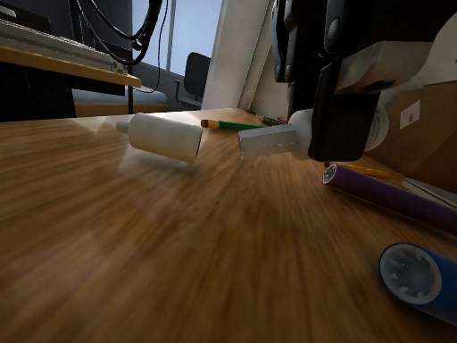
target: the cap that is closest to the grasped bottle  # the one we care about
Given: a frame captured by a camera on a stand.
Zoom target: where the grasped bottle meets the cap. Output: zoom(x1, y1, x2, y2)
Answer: zoom(150, 40, 340, 230)
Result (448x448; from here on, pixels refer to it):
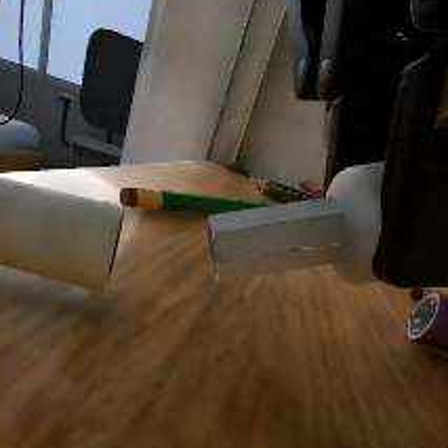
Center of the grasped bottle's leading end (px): [212, 249]
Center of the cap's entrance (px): [115, 251]
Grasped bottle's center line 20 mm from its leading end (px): [302, 235]
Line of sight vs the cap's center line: 88°
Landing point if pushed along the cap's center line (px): [120, 224]
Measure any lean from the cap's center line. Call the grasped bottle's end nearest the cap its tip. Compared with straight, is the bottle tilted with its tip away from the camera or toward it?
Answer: It's tilted with its tip away from the camera.
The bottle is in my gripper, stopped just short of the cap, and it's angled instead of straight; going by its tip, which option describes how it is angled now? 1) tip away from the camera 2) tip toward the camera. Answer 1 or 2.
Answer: 1
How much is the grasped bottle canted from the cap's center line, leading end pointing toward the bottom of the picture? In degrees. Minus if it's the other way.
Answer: 23
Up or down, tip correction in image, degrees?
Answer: Up 23°
